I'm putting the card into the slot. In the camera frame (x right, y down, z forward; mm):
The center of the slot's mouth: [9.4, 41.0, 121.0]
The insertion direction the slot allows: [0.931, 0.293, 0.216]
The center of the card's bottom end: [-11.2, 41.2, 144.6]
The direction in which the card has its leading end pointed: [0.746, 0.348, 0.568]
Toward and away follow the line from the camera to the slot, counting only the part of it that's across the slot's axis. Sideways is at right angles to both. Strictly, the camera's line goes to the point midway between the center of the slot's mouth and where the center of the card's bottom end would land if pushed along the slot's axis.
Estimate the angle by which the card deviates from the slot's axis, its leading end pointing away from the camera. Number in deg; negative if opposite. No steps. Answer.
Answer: +23

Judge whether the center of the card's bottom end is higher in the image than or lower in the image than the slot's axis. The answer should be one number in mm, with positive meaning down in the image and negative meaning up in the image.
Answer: -2.0

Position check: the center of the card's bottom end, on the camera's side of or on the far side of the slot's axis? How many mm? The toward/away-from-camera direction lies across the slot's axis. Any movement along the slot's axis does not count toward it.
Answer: 27.9 mm to the far side
